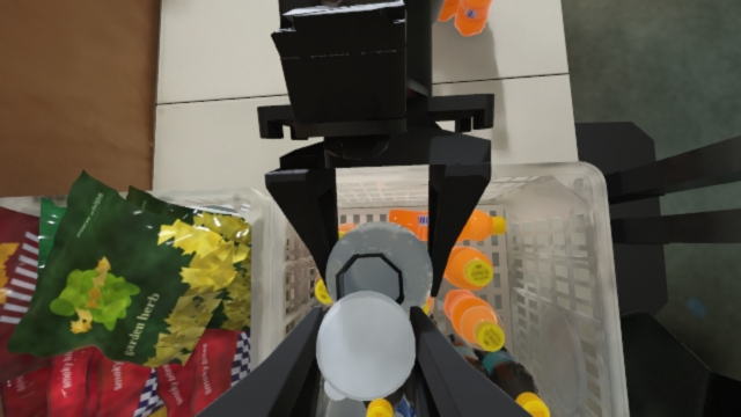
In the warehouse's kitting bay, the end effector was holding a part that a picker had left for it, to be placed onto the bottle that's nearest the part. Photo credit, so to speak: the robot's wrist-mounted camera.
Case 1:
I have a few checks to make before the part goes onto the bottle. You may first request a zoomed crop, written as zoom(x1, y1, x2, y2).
zoom(200, 147, 470, 417)
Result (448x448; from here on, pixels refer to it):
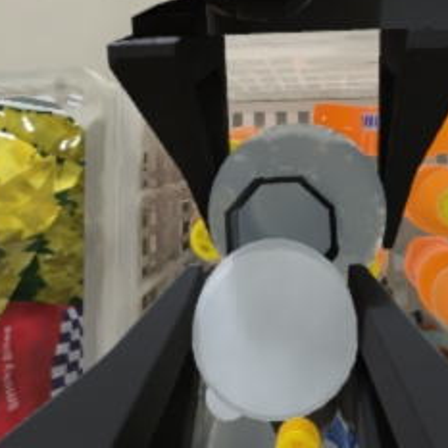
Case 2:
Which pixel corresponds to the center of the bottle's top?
(280, 233)
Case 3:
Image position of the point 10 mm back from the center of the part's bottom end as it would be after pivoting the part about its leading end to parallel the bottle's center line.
(269, 331)
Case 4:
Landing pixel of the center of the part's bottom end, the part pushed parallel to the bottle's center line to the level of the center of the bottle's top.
(277, 308)
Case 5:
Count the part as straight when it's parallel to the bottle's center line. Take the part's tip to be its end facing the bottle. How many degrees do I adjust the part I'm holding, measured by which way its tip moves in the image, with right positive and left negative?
5.5°
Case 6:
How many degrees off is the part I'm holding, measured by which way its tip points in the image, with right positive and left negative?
-5.5°
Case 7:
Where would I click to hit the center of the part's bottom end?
(275, 314)
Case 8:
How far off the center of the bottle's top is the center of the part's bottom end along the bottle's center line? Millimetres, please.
Can't tell exactly when looking along the axis: probably 1 to 13 mm. A side view would help.
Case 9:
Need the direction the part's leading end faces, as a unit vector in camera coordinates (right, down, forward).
[-0.01, 0.09, 1.00]
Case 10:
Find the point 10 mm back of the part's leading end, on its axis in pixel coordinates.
(275, 332)
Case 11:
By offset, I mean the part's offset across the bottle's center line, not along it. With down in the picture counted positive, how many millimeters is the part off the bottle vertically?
15.1 mm
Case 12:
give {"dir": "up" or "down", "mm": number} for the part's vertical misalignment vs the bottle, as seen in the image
{"dir": "down", "mm": 15.1}
